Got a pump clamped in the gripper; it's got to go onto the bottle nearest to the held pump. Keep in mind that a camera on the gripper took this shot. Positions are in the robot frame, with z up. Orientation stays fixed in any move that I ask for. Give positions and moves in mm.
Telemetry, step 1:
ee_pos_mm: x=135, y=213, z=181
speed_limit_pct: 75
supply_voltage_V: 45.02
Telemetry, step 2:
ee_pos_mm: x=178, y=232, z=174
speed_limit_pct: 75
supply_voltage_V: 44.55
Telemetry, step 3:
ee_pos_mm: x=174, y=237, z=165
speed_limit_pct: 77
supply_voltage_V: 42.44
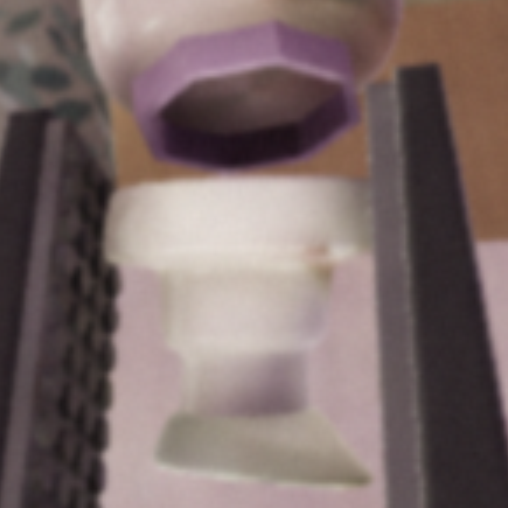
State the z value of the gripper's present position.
165 mm
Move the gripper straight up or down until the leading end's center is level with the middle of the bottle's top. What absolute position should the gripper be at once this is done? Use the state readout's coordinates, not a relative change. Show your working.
Now at x=174, y=237, z=165
Move by x=0, y=0, z=-8
x: 174 + 0 = 174
y: 237 + 0 = 237
z: 165 - 8 = 157
So: x=174, y=237, z=157
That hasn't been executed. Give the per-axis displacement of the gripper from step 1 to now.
x=39, y=24, z=-16
